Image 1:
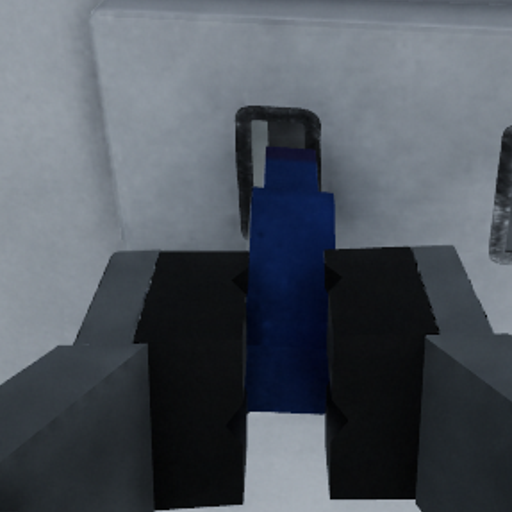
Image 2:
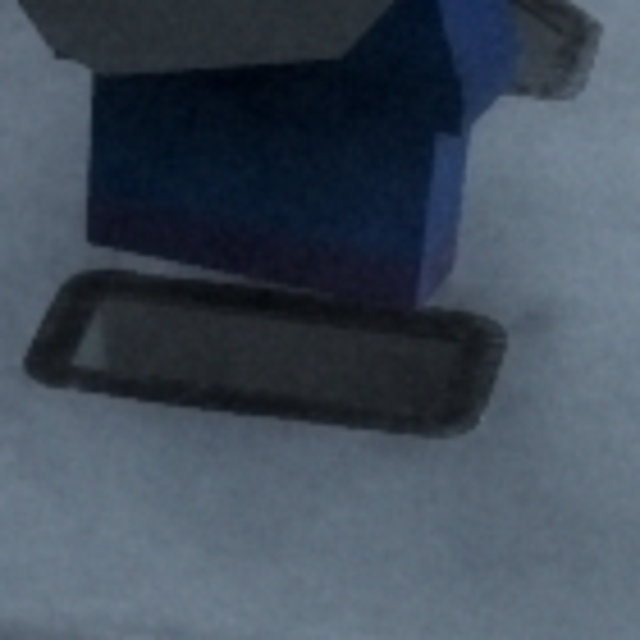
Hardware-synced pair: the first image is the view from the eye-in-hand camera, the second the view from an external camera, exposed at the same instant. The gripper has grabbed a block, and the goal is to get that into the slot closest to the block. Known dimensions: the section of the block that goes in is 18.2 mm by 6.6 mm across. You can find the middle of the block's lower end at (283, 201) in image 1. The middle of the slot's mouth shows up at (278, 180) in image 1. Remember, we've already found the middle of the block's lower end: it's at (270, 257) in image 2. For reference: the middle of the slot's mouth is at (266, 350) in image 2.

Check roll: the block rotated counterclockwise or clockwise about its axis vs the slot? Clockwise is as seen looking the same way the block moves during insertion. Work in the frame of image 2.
Clockwise

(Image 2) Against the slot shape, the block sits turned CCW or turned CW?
CW

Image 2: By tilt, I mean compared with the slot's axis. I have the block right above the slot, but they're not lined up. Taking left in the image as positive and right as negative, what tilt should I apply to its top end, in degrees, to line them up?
4.0°

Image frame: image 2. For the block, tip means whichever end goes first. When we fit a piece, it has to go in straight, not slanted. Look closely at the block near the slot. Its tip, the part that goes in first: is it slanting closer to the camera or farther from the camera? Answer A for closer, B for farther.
A

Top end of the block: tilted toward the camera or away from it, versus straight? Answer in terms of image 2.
Away

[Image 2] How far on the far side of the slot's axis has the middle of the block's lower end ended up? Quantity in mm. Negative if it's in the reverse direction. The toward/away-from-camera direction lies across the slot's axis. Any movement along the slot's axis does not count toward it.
1.5

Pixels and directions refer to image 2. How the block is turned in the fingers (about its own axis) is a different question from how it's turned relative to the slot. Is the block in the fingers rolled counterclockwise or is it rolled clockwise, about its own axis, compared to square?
Clockwise

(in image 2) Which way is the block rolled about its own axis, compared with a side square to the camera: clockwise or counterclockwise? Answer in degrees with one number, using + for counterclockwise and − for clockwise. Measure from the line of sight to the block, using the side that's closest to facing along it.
-17.4

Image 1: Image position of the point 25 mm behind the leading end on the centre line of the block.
(285, 366)

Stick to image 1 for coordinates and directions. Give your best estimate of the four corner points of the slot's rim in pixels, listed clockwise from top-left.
(249, 120), (304, 123), (307, 236), (256, 232)

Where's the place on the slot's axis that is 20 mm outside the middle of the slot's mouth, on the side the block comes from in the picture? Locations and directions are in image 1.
(248, 287)

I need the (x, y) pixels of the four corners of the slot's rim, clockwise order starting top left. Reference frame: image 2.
(101, 290), (462, 334), (437, 412), (65, 366)

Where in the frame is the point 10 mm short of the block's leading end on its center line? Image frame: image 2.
(285, 73)

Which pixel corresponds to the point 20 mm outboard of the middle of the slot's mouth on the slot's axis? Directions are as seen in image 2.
(268, 7)

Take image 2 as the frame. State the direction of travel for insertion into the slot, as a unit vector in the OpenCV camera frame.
[-0.04, 0.83, 0.56]

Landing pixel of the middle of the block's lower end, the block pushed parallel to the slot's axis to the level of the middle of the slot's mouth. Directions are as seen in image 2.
(269, 334)

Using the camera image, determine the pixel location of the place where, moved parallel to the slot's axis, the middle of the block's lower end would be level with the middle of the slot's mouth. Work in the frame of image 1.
(289, 180)
